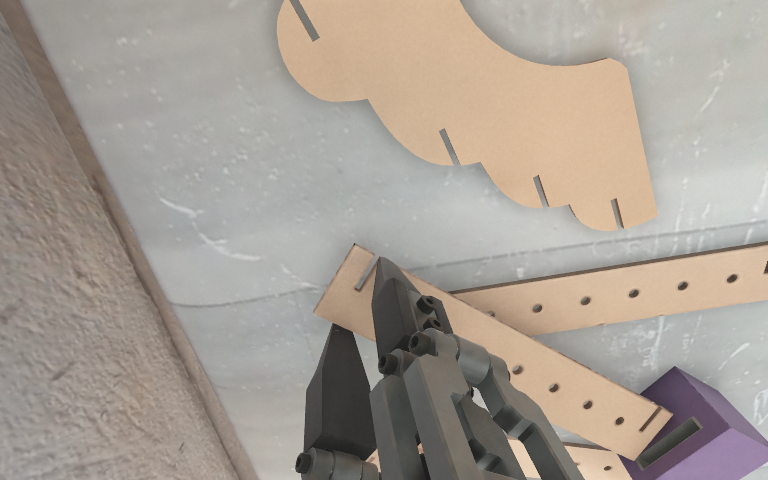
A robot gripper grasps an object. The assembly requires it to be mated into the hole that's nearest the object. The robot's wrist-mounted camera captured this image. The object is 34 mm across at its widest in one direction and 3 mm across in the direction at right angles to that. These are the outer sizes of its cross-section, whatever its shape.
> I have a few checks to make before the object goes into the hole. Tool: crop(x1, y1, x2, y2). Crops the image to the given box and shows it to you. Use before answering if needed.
crop(438, 150, 768, 480)
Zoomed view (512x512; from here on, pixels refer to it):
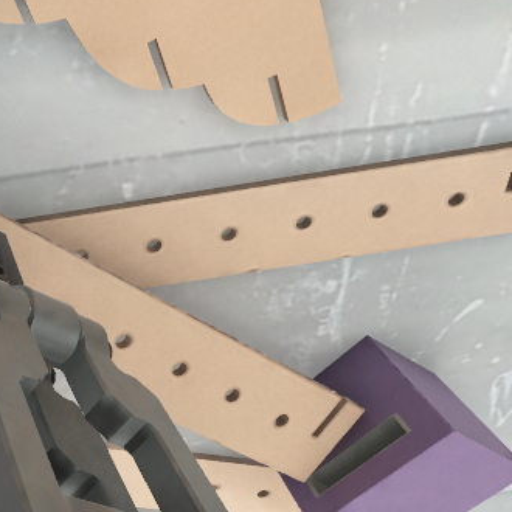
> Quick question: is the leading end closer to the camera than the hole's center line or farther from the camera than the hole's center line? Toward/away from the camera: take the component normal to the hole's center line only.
farther
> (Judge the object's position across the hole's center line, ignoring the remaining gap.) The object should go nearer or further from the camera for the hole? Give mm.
Nearer, 6 mm.
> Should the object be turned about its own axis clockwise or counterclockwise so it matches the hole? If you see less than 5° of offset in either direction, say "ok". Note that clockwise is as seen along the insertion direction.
clockwise
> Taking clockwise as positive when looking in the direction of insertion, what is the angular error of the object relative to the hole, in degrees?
-12°
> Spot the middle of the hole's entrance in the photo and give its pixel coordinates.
x=355, y=456
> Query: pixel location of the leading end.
x=330, y=443
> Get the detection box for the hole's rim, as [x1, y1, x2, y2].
[308, 415, 407, 495]
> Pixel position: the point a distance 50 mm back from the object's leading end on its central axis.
x=231, y=394
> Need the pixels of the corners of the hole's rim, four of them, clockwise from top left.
x=308, y=477, x=393, y=415, x=407, y=432, x=319, y=495
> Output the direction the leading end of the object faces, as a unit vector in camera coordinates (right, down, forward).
[0.84, 0.46, 0.28]
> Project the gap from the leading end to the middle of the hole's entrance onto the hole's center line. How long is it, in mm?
4 mm
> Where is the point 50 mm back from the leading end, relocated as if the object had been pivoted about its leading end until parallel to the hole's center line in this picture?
x=231, y=395
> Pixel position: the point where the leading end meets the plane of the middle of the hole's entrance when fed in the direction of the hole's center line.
x=337, y=446
